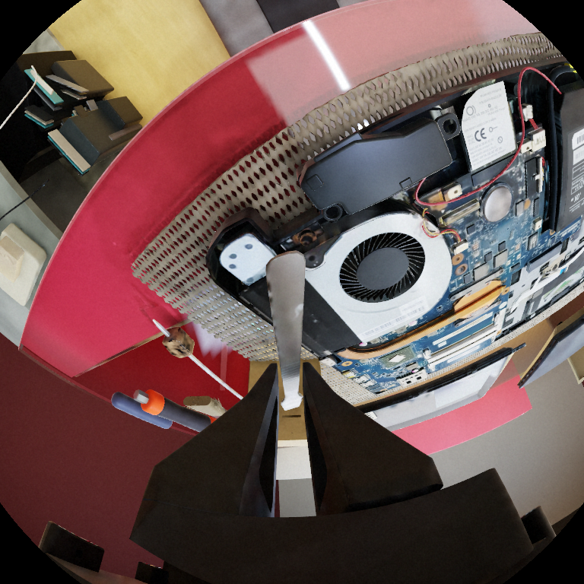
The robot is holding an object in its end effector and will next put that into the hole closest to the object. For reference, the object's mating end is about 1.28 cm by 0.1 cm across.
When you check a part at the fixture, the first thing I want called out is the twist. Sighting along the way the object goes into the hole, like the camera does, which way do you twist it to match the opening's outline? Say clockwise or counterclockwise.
clockwise

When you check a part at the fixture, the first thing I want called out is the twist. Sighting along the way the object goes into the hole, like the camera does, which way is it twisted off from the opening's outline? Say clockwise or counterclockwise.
counterclockwise

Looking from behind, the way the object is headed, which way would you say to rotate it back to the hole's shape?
Clockwise.

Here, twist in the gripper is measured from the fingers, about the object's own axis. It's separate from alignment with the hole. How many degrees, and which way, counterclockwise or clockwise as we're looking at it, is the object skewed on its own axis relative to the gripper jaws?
18 degrees counterclockwise

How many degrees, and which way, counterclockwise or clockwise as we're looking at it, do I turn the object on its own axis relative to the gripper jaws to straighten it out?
18 degrees clockwise
